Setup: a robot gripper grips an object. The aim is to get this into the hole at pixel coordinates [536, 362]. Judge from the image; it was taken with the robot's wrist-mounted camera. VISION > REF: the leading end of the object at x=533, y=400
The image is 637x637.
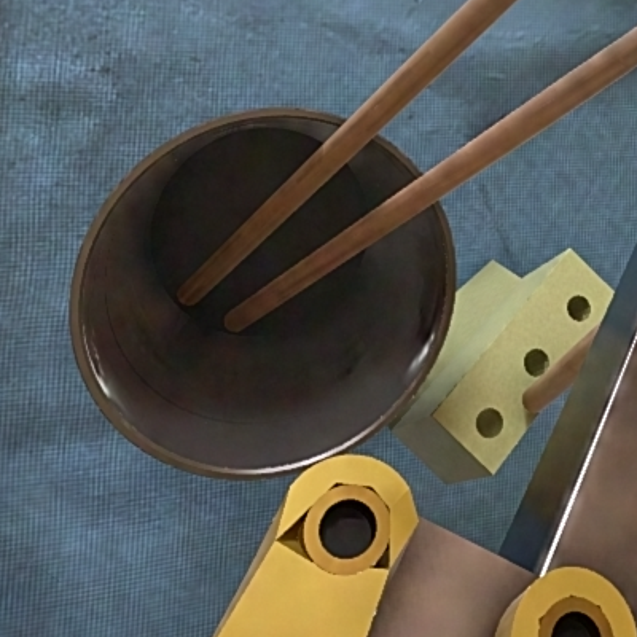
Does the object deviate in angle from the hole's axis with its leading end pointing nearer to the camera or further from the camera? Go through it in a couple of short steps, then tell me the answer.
Leading end at x=533, y=400
30 mm back along its center line: x=567, y=370
If it were straight, that would be at x=581, y=383
The difference has a component of 9.0 px nearer to the camera
At about 3.81 px/mm, that's 9.0 / 3.81 = 2.4 mm
Its back end leans asin(2.4 / 30) = 5° that way, so its leading end points further from the camera
Final answer: Further
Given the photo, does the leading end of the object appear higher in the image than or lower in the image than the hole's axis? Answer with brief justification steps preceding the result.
Leading end at x=533, y=400, hole at x=536, y=362
Gap along the axis ≈ 1.7 mm
Pushed straight in, it lands at x=531, y=400
Its miss has a component of 33.8 px toward the bottom of the picture
Scale that way ≈ 3.85 px/mm
Offset = 33.8 / 3.85 = 8.8 mm
Final answer: Lower
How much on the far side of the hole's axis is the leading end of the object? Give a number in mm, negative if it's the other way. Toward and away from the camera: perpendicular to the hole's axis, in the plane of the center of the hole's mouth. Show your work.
Leading end at x=533, y=400, hole at x=536, y=362
Gap along the axis ≈ 1.7 mm
Pushed straight in, it lands at x=531, y=400
Its miss has a component of 16.3 px nearer to the camera
Scale that way ≈ 3.48 px/mm
Offset = 16.3 / 3.48 = 4.7 mm
Final answer: -4.7
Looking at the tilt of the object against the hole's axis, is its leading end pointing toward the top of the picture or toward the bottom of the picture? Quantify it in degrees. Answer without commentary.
Down, 7 degrees
